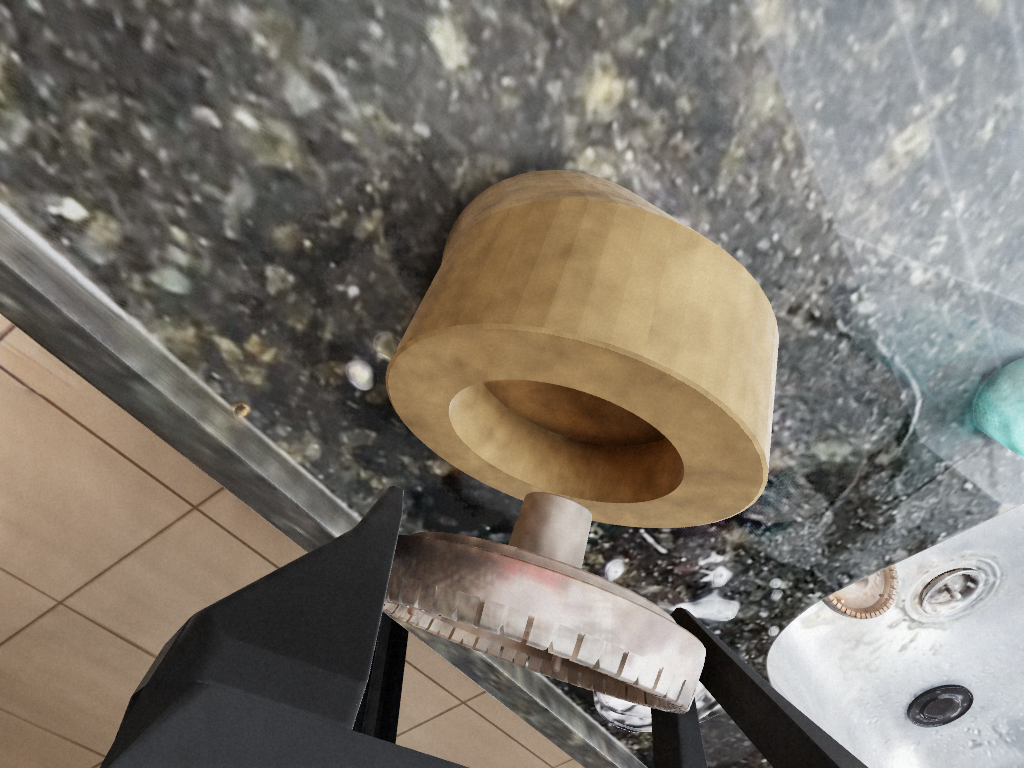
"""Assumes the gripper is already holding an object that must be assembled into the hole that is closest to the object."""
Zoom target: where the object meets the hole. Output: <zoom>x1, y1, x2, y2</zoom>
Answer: <zoom>380, 150, 930, 700</zoom>
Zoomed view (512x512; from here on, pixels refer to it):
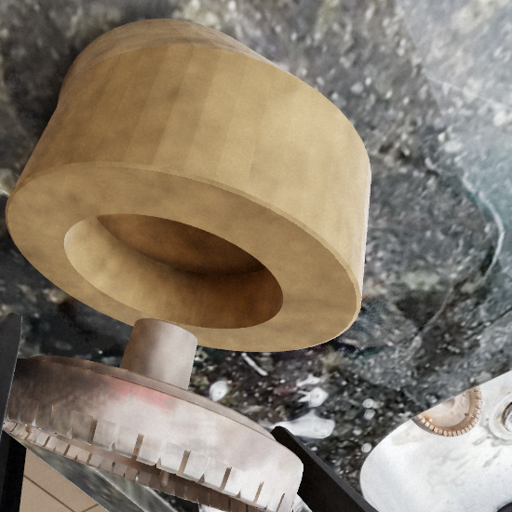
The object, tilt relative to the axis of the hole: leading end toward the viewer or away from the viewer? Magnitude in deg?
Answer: toward, 1°
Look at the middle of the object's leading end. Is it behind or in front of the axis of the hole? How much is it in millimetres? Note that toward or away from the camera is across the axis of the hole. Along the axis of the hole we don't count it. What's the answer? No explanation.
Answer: in front, 9.0 mm
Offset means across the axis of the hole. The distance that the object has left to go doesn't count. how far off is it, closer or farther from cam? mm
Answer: closer, 9.0 mm
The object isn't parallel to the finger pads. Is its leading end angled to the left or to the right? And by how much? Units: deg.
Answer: right, 1°
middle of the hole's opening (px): [168, 279]
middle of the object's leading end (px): [166, 331]
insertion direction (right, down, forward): [0.31, -0.81, 0.50]
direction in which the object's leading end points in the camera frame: [0.30, -0.82, 0.48]
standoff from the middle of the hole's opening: 20.6 mm
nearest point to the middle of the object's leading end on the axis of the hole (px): [150, 337]
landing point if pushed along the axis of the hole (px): [183, 271]
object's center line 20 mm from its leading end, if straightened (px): [146, 399]
